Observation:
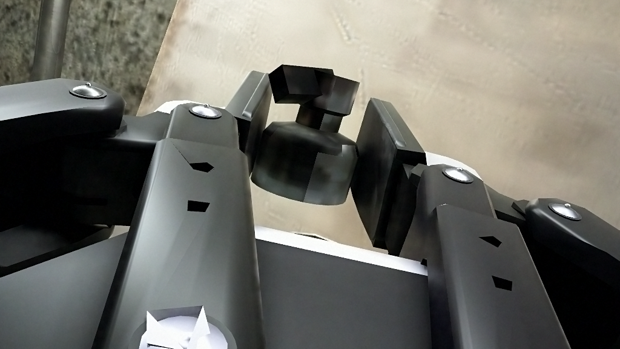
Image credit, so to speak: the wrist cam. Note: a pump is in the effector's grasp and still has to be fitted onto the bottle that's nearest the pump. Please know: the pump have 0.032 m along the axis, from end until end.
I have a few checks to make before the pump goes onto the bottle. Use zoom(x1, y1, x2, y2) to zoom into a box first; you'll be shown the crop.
zoom(140, 19, 470, 349)
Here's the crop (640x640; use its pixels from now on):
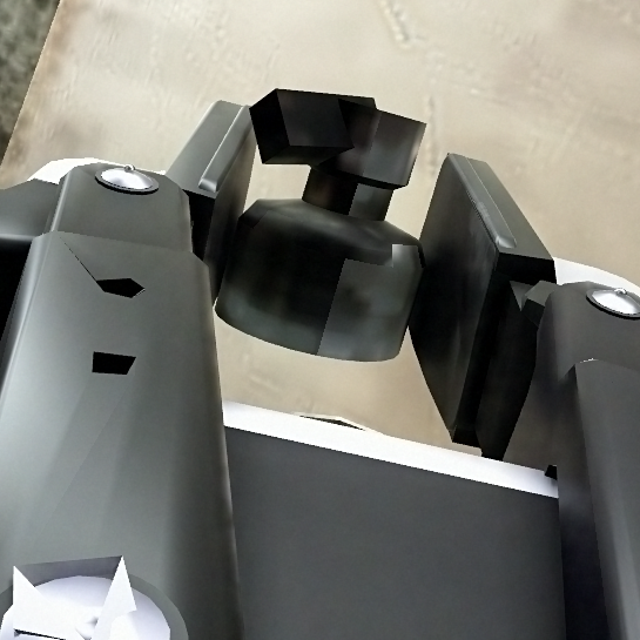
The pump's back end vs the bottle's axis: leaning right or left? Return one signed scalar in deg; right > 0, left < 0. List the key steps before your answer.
Leading end at (307, 332)
30 mm back along its center line: (373, 110)
If it were straight, that would be at (371, 110)
The difference has a component of 1.5 px right
At about 7.91 px/mm, that's 1.5 / 7.91 = 0.2 mm
Its back end leans asin(0.2 / 30) = 0° that way
=> 0
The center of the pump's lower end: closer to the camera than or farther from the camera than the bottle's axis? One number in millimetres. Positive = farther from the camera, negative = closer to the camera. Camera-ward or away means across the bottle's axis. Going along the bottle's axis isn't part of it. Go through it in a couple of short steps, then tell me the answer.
Leading end at (307, 332), bottle at (343, 441)
Gap along the axis ≈ 13.0 mm
Pushed straight on, it lands at (281, 422)
Its miss has a component of 0.1 px farther from the camera
Scale that way ≈ 2.47 px/mm
Offset = 0.1 / 2.47 = 0.0 mm
=> 0.0
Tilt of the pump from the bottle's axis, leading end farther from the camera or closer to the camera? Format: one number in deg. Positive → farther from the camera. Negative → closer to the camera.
-1
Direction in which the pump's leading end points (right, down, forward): [-0.28, 0.94, 0.18]
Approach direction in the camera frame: [-0.27, 0.94, 0.20]
